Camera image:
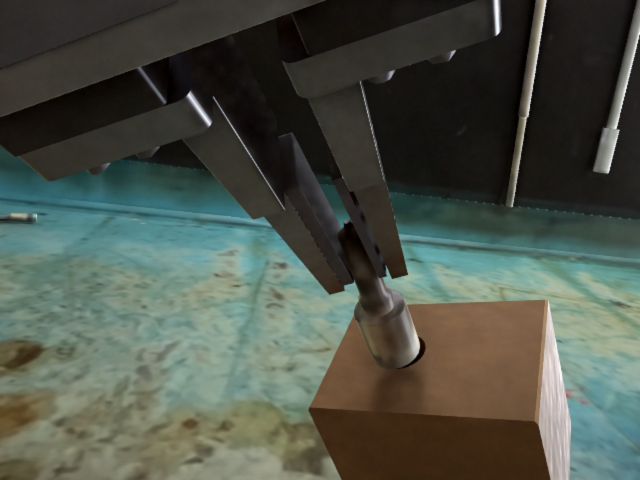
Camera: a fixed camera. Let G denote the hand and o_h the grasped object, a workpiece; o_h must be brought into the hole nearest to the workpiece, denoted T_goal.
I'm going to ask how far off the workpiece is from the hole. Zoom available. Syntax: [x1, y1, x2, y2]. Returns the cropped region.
[270, 140, 540, 410]
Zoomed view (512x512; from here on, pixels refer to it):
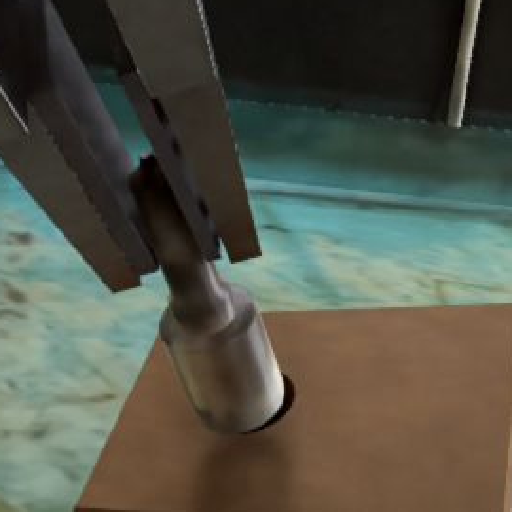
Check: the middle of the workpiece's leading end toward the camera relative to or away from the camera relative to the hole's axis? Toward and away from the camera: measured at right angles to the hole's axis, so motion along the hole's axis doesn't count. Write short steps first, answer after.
Leading end at (238,398), hole at (247,400)
Gap along the axis ≈ 5.8 mm
Pushed straight in, it lands at (248,427)
Its miss has a component of 26.3 px toward the camera
Scale that way ≈ 4.42 px/mm
Offset = 26.3 / 4.42 = 6.0 mm
Answer: toward
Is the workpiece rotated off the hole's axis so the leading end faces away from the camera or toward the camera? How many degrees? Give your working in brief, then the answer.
If it were straight, the workpiece would be seen about 51° from end-on
It's seen about 44° from end-on
Its back end leans 51 - 44 = 7° toward the camera, so its leading end points away from the camera
Answer: away, 7°
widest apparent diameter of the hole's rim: 96 px
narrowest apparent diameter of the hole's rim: 62 px
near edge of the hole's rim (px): (259,430)
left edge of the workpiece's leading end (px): (193,413)
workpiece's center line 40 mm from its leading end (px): (157,186)
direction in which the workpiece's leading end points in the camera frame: [0.33, 0.77, 0.55]
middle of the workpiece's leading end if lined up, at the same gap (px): (237,371)
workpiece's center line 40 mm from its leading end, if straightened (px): (155,167)
